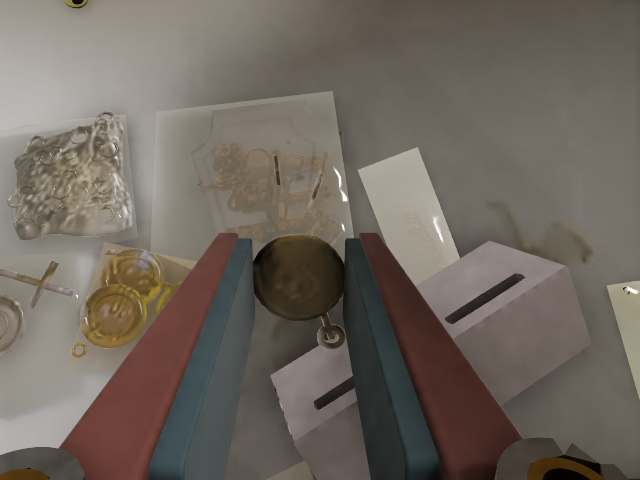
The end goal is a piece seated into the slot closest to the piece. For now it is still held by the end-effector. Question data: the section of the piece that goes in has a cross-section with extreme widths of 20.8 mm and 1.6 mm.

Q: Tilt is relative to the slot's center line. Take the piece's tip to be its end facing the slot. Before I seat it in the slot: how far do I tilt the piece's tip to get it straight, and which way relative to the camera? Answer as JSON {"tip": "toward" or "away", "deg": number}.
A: {"tip": "toward", "deg": 4}
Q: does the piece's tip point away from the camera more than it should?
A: yes
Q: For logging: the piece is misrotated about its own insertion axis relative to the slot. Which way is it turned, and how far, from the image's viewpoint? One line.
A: clockwise 17 degrees
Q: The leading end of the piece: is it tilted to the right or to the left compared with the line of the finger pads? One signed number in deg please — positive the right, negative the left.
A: +26
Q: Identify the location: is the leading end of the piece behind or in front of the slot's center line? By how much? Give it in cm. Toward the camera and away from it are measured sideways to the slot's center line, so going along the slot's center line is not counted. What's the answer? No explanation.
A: 0.3 cm behind
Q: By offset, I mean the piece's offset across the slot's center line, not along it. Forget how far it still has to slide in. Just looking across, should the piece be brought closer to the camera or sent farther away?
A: closer
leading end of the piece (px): (337, 347)
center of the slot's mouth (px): (356, 380)
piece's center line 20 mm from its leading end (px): (300, 281)
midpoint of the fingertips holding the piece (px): (298, 282)
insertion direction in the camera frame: [0.43, 0.84, 0.32]
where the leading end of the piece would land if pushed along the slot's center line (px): (351, 374)
